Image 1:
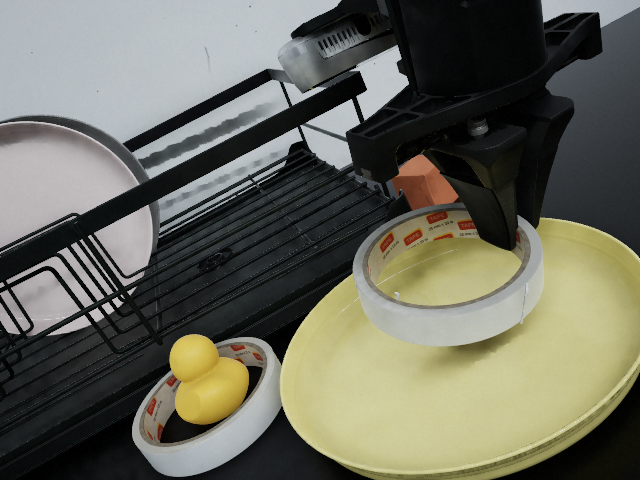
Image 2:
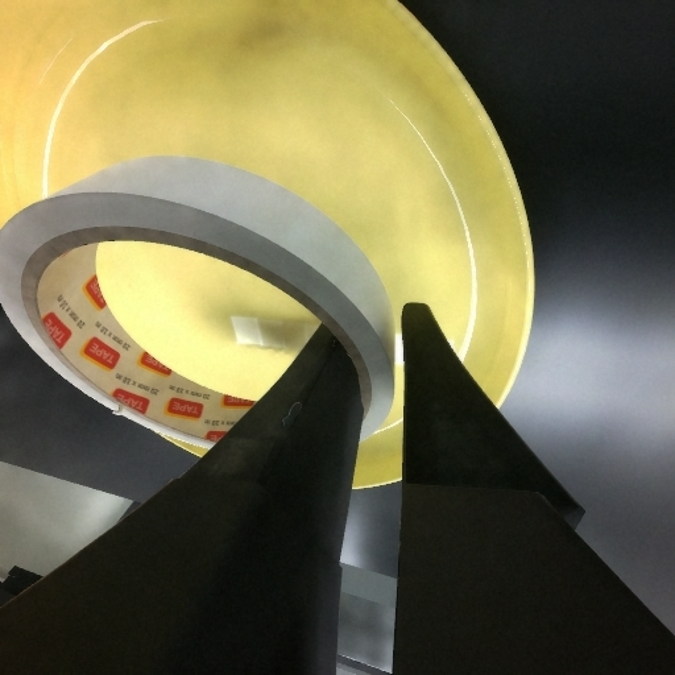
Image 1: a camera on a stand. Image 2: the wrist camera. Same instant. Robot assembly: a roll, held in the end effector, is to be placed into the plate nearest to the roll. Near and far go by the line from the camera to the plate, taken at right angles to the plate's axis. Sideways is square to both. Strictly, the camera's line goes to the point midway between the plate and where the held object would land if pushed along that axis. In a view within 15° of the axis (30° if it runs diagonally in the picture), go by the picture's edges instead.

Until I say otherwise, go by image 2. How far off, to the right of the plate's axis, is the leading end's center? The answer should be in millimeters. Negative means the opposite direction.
2
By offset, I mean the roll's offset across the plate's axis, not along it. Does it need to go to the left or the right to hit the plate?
left
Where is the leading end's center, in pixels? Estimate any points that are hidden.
(236, 332)
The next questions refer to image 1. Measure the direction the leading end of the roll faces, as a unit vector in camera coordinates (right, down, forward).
[0.25, 0.80, 0.54]
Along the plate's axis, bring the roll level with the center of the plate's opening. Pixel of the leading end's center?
(455, 298)
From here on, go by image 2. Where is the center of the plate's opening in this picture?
(227, 335)
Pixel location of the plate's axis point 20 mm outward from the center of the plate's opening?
(191, 372)
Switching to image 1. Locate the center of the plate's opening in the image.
(445, 317)
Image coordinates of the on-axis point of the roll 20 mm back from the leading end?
(443, 251)
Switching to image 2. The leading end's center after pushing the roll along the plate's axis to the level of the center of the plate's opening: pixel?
(253, 315)
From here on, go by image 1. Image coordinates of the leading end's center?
(449, 282)
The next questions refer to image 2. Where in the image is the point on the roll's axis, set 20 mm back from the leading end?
(207, 389)
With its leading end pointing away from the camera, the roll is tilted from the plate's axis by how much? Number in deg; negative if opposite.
-3
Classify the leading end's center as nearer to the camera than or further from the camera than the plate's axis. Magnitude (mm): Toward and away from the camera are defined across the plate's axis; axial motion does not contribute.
nearer, 15 mm
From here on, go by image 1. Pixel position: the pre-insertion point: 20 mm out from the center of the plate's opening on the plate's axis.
(432, 285)
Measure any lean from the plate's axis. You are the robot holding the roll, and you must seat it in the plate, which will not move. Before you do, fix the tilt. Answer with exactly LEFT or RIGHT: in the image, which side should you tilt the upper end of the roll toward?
LEFT
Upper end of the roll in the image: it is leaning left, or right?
right
